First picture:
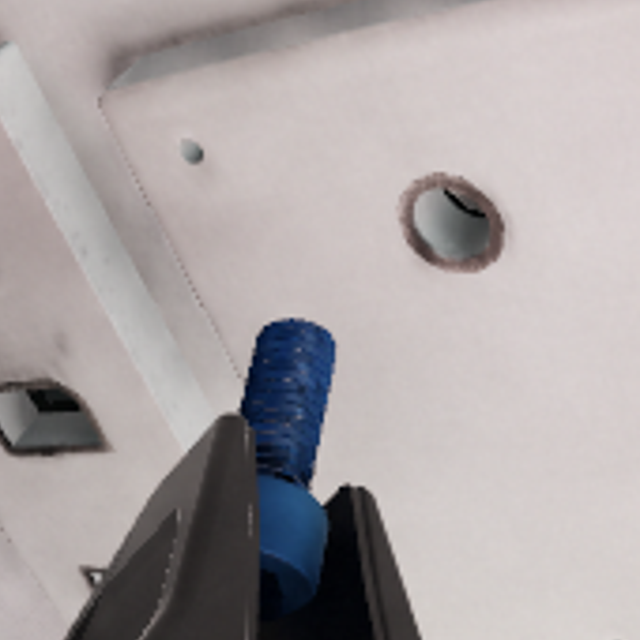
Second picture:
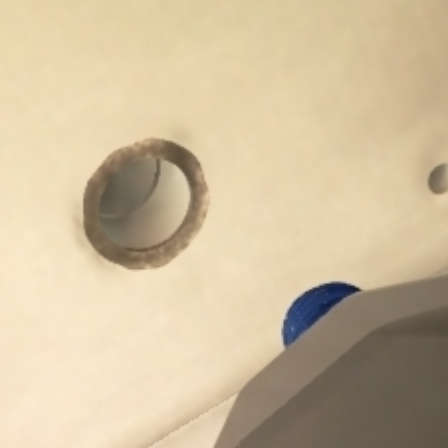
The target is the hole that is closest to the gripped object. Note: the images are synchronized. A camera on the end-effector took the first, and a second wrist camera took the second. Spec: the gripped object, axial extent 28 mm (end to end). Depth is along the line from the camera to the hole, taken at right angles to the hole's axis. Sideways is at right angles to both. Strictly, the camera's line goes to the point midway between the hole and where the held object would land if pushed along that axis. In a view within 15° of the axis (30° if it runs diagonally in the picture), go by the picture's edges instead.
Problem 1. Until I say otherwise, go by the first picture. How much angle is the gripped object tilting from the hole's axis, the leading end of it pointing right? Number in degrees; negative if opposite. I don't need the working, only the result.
-18
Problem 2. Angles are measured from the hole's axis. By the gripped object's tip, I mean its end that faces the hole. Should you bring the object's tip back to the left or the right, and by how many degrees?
The right, 18°
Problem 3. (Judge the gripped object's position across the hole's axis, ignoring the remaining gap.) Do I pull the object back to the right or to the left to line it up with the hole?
right
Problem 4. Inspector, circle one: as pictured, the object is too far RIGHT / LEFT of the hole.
Left
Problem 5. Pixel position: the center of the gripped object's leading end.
(297,344)
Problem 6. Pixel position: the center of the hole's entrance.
(450,224)
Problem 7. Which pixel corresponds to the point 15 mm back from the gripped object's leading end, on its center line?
(269,467)
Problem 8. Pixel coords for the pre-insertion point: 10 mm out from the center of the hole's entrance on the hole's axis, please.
(416,275)
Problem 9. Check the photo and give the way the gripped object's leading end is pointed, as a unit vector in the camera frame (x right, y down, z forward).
[0.18, -0.75, 0.63]
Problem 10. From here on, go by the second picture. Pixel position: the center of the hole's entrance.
(146,205)
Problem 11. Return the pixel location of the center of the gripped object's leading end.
(330,327)
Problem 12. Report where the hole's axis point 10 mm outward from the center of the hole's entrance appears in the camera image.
(185,247)
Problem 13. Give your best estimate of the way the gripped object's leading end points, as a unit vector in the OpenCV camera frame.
[-0.12, -0.29, 0.95]
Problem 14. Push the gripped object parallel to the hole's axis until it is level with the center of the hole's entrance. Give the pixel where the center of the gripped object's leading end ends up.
(204,206)
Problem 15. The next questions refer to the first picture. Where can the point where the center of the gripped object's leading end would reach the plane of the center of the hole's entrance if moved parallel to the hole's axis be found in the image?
(400,205)
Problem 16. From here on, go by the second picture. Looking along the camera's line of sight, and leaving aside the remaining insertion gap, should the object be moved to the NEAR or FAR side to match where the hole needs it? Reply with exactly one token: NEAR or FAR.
NEAR
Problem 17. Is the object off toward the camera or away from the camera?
away from the camera
